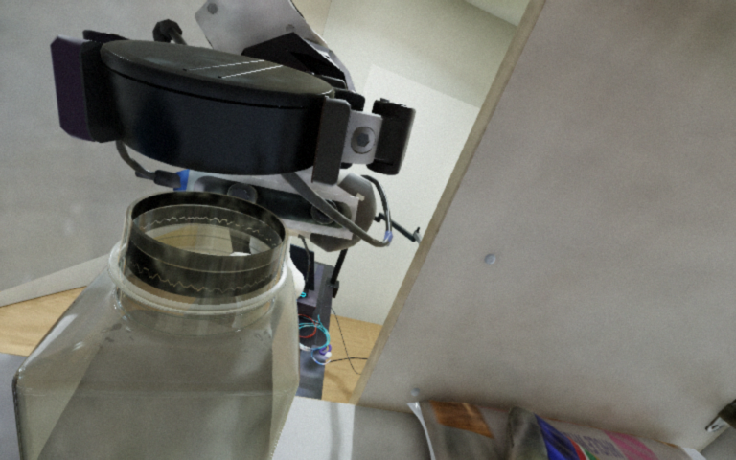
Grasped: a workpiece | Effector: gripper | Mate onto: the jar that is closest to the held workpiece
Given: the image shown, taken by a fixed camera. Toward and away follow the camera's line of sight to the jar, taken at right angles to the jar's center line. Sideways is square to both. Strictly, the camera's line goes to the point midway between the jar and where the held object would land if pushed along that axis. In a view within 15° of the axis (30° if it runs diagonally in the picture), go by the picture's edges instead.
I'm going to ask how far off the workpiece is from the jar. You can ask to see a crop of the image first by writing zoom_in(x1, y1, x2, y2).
zoom_in(50, 0, 410, 360)
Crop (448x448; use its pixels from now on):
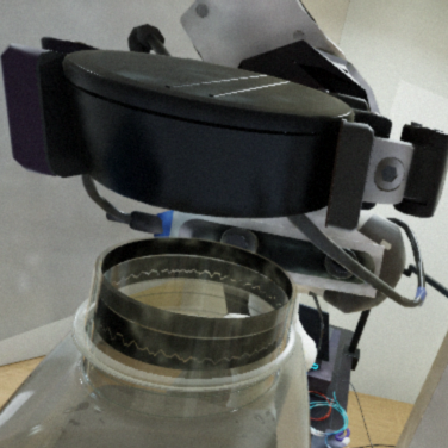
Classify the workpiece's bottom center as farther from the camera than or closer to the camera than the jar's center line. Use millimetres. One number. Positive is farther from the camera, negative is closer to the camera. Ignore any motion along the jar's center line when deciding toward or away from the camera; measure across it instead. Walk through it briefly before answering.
Bottom at [228, 170], jar at [207, 272]
Gap along the axis ≈ 29.0 mm
Pushed straight on, it lands at [209, 277]
Its miss has a component of 4.6 px closer to the camera
Scale that way ≈ 1.64 px/mm
Offset = 4.6 / 1.64 = 2.8 mm
=> -2.8
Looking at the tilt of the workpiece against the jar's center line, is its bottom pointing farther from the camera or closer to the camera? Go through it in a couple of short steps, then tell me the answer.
If it were straight, the workpiece would be seen about 78° from end-on
It's seen about 72° from end-on
Its back end leans 78 - 72 = 6° closer to the camera, so its bottom points farther from the camera
=> farther
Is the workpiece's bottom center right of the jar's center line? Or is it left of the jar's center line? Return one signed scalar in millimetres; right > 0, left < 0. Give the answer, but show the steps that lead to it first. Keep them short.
Bottom at [228, 170], jar at [207, 272]
Gap along the axis ≈ 29.0 mm
Pushed straight on, it lands at [209, 277]
Its miss has a component of 2.4 px right
Scale that way ≈ 4.14 px/mm
Offset = 2.4 / 4.14 = 0.6 mm
=> 0.6
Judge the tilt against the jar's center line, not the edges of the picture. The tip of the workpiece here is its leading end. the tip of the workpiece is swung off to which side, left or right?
right
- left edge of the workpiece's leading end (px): [89, 153]
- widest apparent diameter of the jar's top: 205 px
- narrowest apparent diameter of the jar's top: 81 px
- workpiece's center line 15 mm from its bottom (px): [228, 103]
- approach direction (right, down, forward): [-0.33, 0.88, 0.35]
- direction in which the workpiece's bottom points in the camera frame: [-0.22, 0.83, 0.51]
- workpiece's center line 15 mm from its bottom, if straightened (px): [240, 105]
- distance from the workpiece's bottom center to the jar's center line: 2.8 mm
